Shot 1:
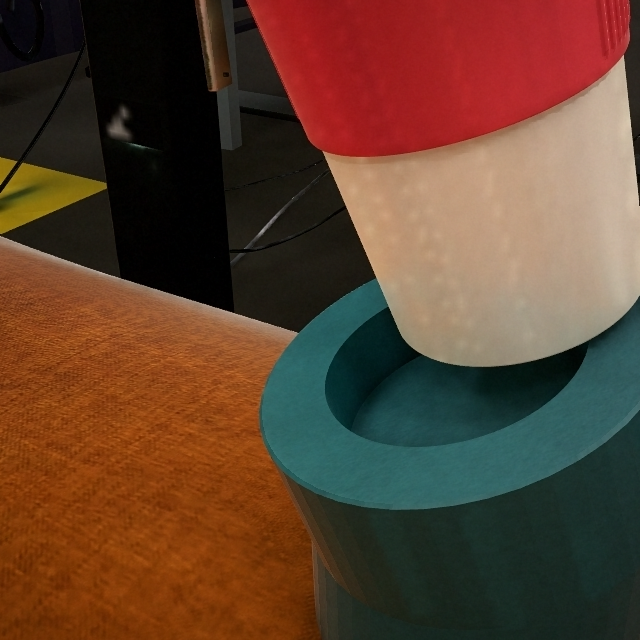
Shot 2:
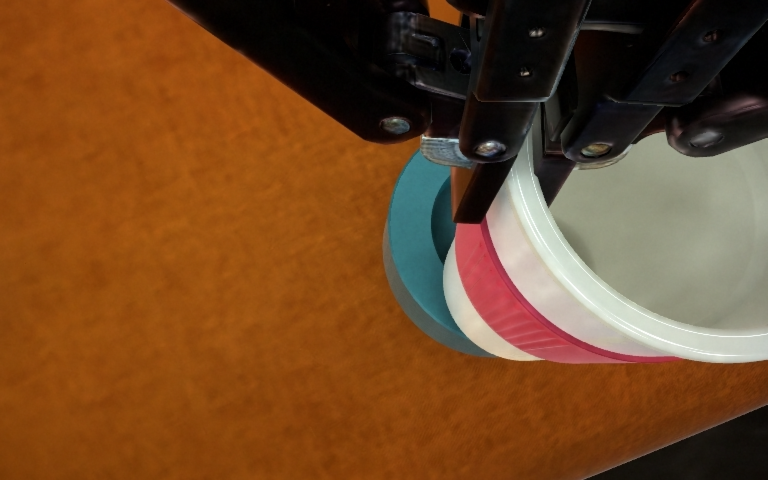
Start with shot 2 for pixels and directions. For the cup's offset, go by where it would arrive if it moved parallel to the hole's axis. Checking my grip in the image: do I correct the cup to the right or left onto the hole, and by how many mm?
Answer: Left, 2.6 mm
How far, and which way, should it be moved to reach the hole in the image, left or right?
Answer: 2.6 mm left
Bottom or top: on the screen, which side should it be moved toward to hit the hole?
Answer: top
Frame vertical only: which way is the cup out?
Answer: Toward the bottom
